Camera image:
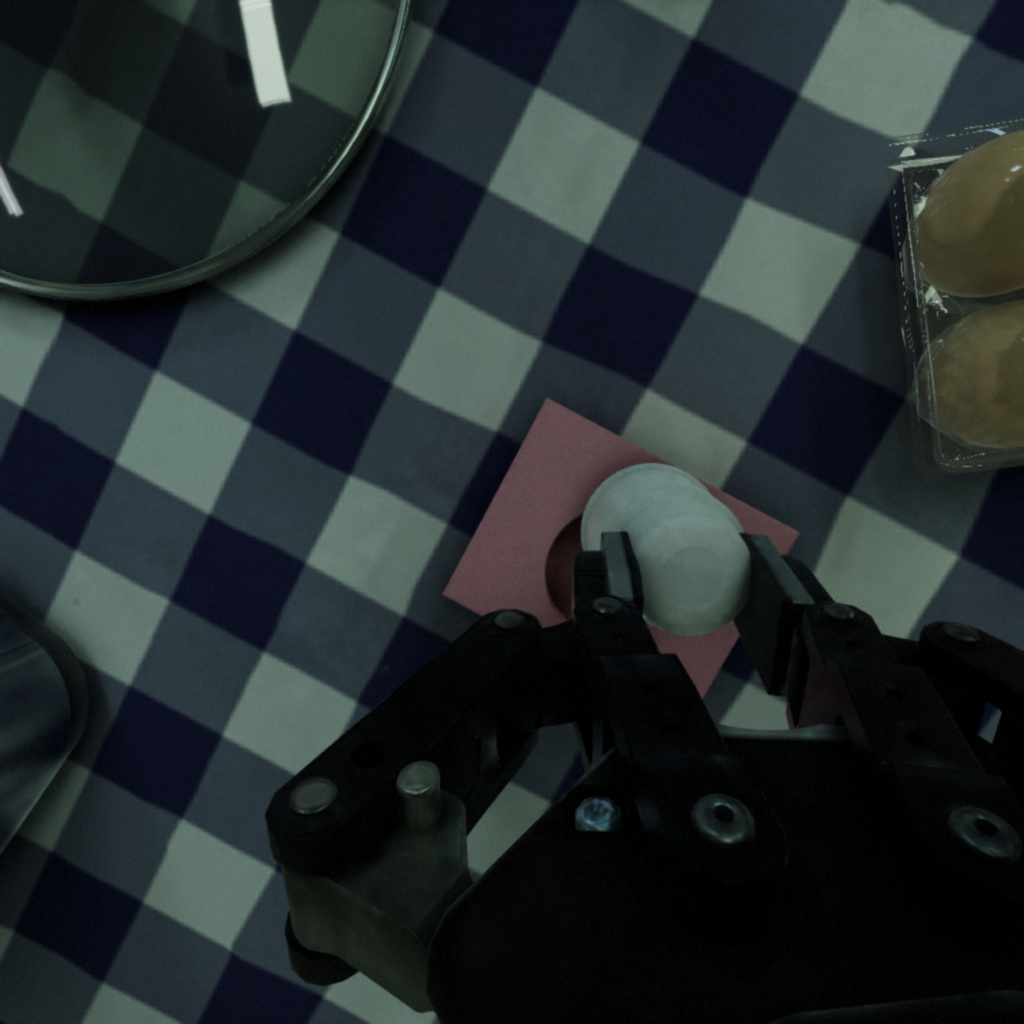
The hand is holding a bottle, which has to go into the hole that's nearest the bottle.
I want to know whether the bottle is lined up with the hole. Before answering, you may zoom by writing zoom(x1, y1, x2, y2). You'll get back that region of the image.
zoom(460, 340, 810, 690)
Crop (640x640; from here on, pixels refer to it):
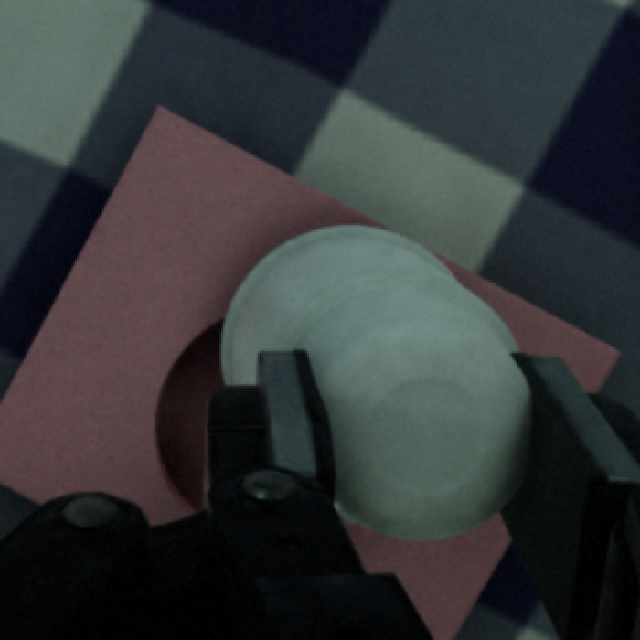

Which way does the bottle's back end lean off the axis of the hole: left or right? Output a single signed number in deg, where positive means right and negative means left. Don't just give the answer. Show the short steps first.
Leading end at [346, 351]
50 mm back along its center line: [396, 403]
If it were straight, that would be at [397, 390]
The difference has a component of 0.8 px left
At about 7.27 px/mm, that's 0.8 / 7.27 = 0.1 mm
Its back end leans asin(0.1 / 50) = 0° that way
Answer: 0

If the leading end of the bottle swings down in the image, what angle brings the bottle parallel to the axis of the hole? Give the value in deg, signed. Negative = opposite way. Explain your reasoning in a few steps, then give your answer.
Leading end at [346, 351]
50 mm back along its center line: [396, 403]
If it were straight, that would be at [397, 390]
The difference has a component of 13.3 px down in the image
At about 7.11 px/mm, that's 13.3 / 7.11 = 1.9 mm
Its back end leans asin(1.9 / 50) = 2° that way, so its leading end points up in the image
Answer: 2

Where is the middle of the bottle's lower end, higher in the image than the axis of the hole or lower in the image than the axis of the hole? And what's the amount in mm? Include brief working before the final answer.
Leading end at [346, 351], hole at [282, 431]
Gap along the axis ≈ 3.4 mm
Pushed straight in, it lands at [344, 349]
Its miss has a component of 82.7 px up in the image
Scale that way ≈ 5.41 px/mm
Offset = 82.7 / 5.41 = 15.3 mm
Answer: 15.3 mm higher

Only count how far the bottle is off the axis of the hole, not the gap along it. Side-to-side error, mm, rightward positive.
11.0 mm

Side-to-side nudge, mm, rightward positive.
-11.0 mm
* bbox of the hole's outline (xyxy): [154, 303, 412, 556]
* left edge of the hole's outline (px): [154, 429]
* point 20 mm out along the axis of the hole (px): [293, 452]
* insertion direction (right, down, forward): [0.06, -0.08, 0.99]
